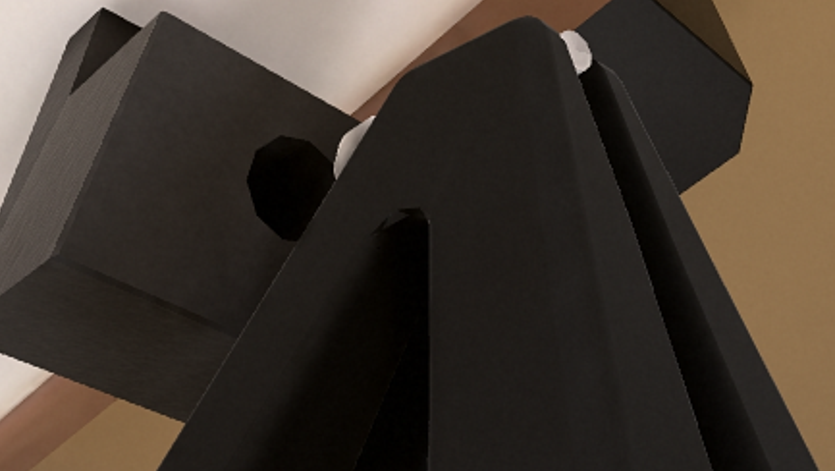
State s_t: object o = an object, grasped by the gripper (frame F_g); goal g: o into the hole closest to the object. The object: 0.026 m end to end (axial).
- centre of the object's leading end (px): (352, 174)
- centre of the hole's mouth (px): (296, 188)
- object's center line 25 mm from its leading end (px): (556, 55)
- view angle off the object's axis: 40.1 degrees
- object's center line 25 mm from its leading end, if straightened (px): (558, 45)
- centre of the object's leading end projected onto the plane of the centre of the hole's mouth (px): (250, 238)

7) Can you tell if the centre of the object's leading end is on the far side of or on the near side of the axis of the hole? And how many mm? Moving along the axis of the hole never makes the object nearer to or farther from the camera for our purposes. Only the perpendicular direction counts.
near side, 7 mm

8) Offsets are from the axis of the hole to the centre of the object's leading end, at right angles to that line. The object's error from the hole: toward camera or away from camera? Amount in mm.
Toward camera, 7 mm.

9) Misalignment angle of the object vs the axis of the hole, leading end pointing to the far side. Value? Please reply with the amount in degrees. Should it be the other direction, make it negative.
2.0

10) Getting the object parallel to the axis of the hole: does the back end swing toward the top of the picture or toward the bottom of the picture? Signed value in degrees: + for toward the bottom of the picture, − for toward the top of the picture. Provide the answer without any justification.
-1.2
